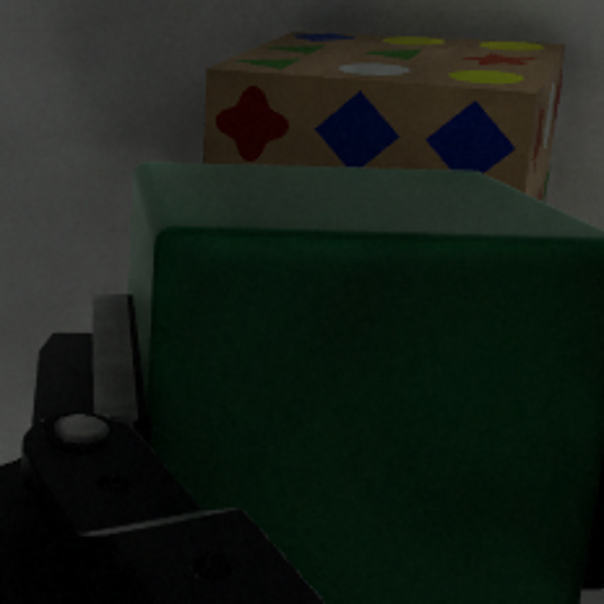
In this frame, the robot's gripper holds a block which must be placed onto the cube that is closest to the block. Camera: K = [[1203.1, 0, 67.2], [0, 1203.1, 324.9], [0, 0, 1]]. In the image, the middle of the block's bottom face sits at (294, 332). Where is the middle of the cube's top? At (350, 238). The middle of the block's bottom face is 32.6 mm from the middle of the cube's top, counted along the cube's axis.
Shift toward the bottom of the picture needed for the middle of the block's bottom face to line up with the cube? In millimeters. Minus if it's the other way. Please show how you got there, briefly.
Leading end at (294, 332), cube at (350, 238)
Gap along the axis ≈ 32.6 mm
Pushed straight on, it lands at (345, 268)
Its miss has a component of 31.2 px toward the bottom of the picture
Scale that way ≈ 5.65 px/mm
Offset = 31.2 / 5.65 = 5.5 mm
So: -5.5
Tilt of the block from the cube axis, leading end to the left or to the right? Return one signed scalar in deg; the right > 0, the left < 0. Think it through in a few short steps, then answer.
Leading end at (294, 332)
30 mm back along its center line: (337, 401)
If it were straight, that would be at (232, 412)
The difference has a component of 99.4 px to the right
At about 7.97 px/mm, that's 99.4 / 7.97 = 12.5 mm
Its back end leans asin(12.5 / 30) = 25° that way, so its leading end points to the left
So: -25
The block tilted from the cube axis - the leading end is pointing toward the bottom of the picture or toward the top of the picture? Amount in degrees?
Down, 5°
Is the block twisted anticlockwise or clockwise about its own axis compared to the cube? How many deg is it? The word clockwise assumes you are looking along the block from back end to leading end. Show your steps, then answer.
Across its leading end, its midline runs from (126, 328) to (462, 337)
Matched to the cube, that would run from (126, 331) to (463, 334)
So it's rolled about 1° clockwise
So: Clockwise, 1°
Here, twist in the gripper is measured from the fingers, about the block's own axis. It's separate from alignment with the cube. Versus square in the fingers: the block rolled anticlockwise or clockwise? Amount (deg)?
Clockwise, 1°
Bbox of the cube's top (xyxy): [194, 68, 541, 409]
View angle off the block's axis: 19°
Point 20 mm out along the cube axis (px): (321, 272)
